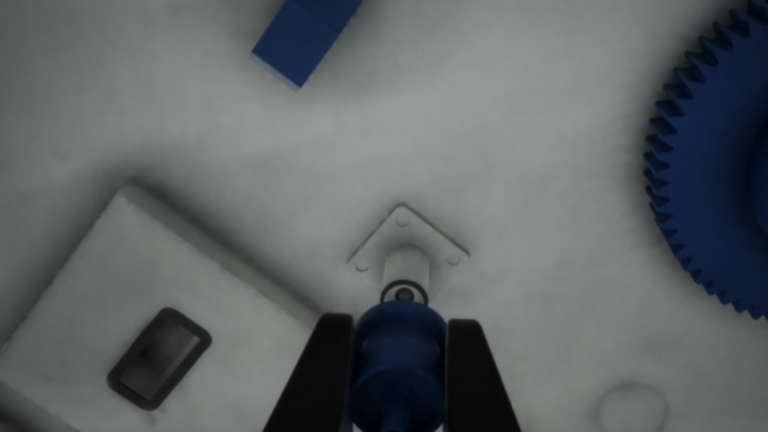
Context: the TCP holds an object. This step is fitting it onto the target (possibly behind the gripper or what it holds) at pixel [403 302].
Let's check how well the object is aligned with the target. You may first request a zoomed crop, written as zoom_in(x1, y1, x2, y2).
zoom_in(230, 72, 590, 432)
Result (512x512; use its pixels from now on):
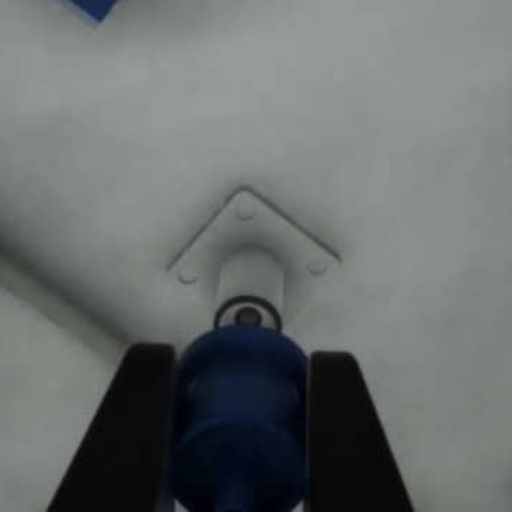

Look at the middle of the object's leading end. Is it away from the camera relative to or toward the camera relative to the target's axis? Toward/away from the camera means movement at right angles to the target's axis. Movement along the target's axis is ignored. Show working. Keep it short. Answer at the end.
Leading end at x=244, y=382, target at x=247, y=327
Gap along the axis ≈ 25.0 mm
Pushed straight on, it lands at x=253, y=272
Its miss has a component of 55.7 px toward the camera
Scale that way ≈ 7.32 px/mm
Offset = 55.7 / 7.32 = 7.6 mm
Answer: toward

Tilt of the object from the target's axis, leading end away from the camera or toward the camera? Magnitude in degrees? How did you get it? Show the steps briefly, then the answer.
If it were straight, the object would be seen about 32° from end-on
It's seen about 32° from end-on
Its rear end leans 32 - 32 = 0°
Answer: 0 degrees

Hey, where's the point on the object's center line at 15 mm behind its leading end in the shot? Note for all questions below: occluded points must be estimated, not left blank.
x=238, y=472

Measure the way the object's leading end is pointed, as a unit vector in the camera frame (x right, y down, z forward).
[0.06, -0.41, 0.91]

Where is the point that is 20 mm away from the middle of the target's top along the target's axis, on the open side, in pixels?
x=239, y=418
